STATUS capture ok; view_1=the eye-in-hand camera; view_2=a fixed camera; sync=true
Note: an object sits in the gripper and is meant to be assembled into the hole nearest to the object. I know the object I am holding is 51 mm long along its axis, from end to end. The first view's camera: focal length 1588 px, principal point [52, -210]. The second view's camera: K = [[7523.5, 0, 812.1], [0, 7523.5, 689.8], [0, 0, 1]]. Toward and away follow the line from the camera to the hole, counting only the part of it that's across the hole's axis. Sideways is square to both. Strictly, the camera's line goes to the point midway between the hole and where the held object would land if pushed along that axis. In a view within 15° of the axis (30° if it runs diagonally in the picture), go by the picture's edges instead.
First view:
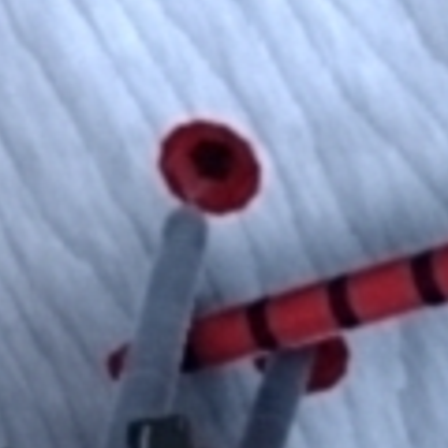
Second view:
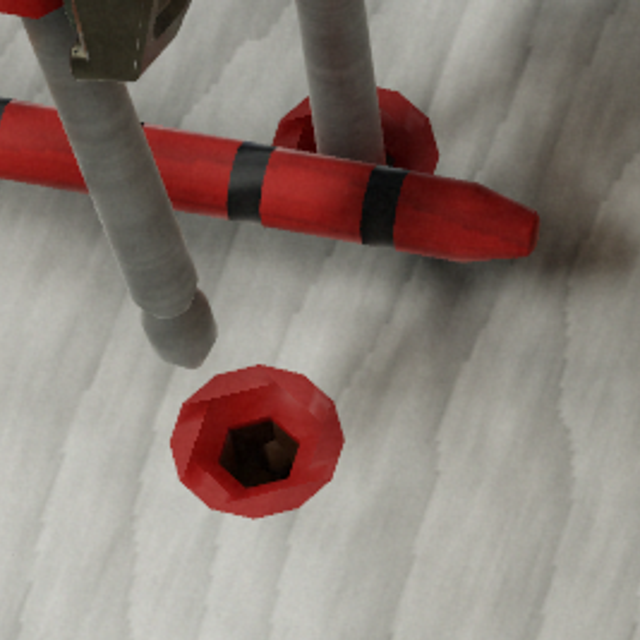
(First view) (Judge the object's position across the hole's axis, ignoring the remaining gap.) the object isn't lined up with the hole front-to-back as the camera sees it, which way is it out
forward, toward the camera

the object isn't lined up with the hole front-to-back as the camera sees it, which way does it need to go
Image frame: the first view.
back, away from the camera

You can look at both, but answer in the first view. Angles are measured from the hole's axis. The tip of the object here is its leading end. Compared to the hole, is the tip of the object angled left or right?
Left.

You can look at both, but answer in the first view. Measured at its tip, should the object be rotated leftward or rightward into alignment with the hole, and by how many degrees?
Rightward, 7°

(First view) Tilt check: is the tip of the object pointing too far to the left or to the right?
left

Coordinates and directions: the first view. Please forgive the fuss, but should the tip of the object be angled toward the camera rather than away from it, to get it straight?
Yes

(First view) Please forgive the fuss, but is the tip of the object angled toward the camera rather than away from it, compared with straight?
No

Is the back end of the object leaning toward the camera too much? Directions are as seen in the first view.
Yes
